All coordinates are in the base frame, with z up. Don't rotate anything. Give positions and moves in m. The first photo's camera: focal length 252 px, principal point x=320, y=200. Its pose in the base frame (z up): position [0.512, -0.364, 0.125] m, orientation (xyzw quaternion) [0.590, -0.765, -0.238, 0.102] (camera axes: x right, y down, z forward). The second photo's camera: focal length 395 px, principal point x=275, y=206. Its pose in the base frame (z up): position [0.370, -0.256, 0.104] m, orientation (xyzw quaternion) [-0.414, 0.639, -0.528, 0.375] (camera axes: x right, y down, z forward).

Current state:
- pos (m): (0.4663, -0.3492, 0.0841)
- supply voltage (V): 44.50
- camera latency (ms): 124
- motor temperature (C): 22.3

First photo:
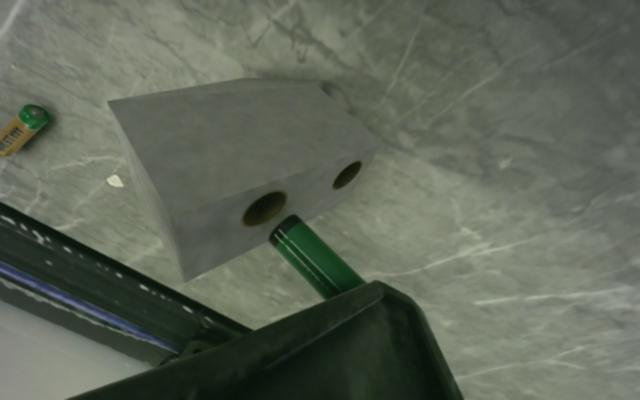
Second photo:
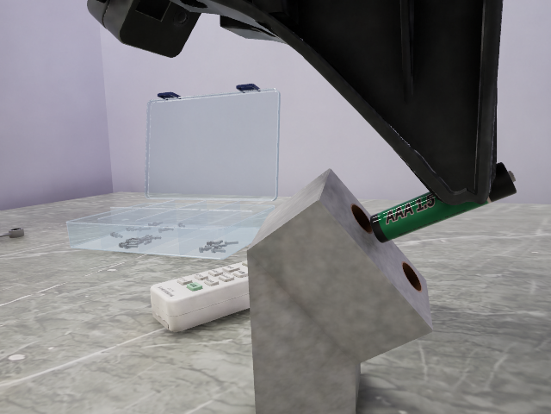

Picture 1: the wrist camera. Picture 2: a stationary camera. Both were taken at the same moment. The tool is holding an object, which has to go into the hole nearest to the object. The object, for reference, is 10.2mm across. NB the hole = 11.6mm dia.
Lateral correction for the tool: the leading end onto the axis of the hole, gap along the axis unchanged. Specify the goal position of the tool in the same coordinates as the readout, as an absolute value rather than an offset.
(0.4717, -0.3504, 0.0888)
